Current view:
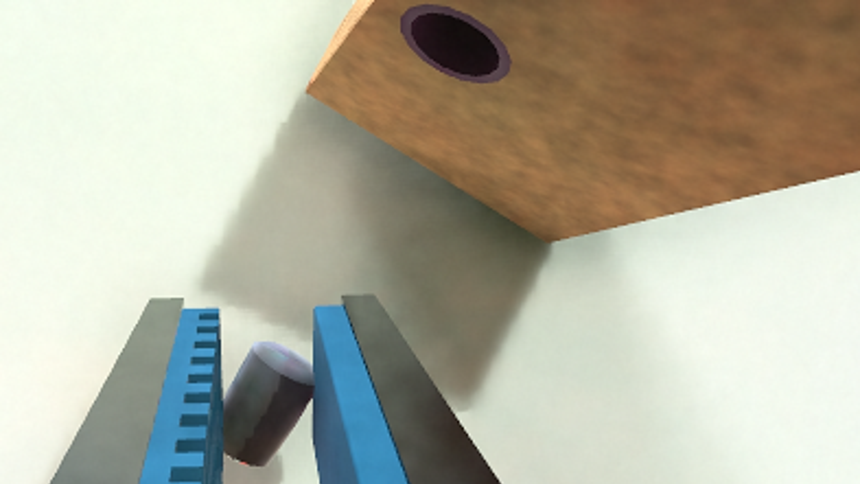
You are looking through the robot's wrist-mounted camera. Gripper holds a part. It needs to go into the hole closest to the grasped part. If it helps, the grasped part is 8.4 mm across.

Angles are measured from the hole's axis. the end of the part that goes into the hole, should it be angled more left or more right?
left
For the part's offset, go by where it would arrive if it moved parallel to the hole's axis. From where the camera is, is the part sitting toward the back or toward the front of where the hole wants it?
back
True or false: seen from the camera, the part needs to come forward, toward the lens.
True
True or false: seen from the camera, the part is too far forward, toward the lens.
False
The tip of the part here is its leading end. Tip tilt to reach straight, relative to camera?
22° away from the camera.
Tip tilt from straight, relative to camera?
22° toward the camera.
